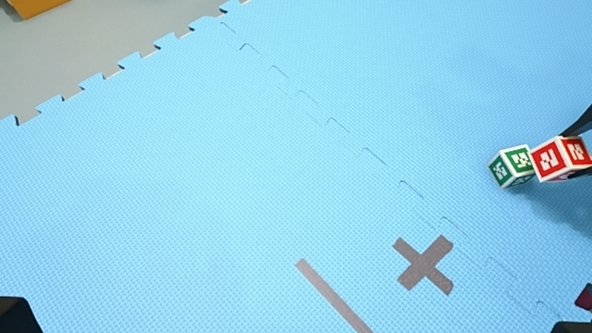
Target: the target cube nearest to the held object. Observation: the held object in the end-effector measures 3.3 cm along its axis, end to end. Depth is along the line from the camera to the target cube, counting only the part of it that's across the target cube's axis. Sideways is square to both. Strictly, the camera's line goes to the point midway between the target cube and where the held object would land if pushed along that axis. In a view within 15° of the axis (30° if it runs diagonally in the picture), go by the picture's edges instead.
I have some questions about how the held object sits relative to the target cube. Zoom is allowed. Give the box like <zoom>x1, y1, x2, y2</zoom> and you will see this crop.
<zoom>472, 130, 592, 250</zoom>
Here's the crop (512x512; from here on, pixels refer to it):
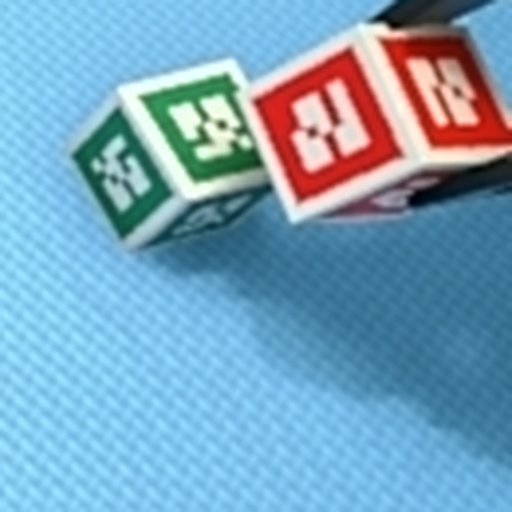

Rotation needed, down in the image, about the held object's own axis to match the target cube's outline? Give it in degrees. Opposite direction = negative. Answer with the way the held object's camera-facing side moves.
6

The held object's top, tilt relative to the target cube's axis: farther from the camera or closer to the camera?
Farther

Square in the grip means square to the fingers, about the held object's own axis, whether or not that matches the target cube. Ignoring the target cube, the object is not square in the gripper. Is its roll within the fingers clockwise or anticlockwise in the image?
Clockwise

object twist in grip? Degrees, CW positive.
+8°

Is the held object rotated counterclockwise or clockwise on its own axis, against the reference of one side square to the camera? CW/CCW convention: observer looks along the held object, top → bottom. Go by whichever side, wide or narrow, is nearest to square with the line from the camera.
Clockwise

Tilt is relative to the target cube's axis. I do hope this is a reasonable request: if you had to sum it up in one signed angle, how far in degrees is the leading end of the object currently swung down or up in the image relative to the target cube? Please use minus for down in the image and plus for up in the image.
+12°

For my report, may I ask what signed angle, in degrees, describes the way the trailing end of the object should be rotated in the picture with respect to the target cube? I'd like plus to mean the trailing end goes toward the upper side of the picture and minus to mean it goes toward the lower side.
+12°

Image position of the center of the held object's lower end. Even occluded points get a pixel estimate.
[314, 155]

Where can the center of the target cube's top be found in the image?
[211, 127]

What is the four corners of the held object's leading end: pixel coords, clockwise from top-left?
[233, 92], [336, 91], [396, 219], [291, 224]

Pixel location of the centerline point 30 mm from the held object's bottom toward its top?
[435, 97]

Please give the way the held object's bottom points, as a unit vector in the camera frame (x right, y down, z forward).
[-0.28, 0.41, 0.87]

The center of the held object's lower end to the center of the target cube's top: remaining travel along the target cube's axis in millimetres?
20.0 mm

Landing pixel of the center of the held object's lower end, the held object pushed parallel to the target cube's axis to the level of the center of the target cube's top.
[265, 196]

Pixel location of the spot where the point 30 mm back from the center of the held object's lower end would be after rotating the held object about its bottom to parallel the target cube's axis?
[398, 87]
